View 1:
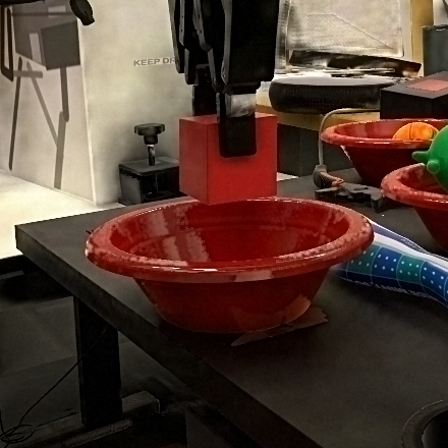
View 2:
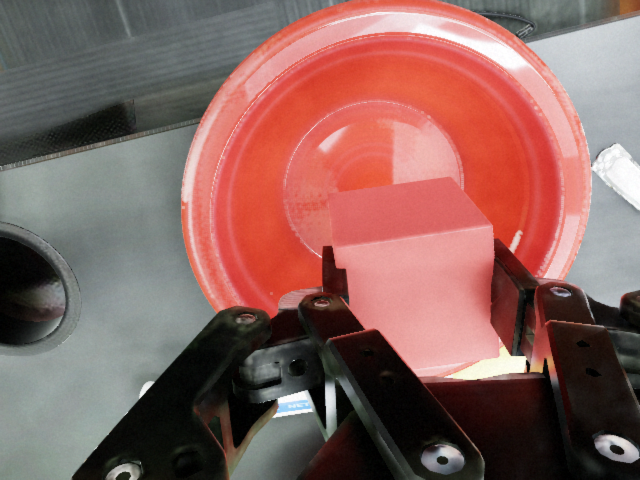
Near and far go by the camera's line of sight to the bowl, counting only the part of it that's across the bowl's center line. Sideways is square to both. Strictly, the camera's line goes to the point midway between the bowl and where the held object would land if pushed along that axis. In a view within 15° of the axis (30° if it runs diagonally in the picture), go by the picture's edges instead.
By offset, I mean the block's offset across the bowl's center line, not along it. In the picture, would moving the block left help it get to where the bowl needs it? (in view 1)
No
